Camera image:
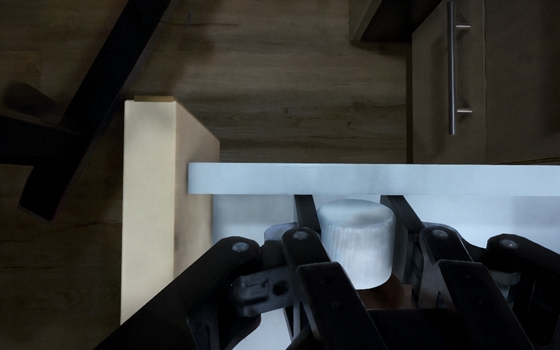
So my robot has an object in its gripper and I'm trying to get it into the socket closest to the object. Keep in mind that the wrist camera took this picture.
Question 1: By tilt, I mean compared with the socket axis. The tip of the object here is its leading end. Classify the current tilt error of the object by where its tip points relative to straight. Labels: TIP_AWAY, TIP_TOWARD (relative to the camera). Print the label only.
TIP_TOWARD

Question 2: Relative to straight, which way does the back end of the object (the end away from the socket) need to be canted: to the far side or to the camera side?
Camera side

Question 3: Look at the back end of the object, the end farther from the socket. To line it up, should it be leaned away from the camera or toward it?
Toward it

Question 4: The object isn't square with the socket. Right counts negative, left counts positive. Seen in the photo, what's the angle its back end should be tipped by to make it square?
-3.2°

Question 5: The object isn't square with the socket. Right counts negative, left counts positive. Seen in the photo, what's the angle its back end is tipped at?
3.2°

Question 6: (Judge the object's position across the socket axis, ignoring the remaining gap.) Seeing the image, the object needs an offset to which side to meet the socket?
The right

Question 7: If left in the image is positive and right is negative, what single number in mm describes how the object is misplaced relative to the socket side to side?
+6 mm

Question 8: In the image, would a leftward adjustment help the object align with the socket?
No
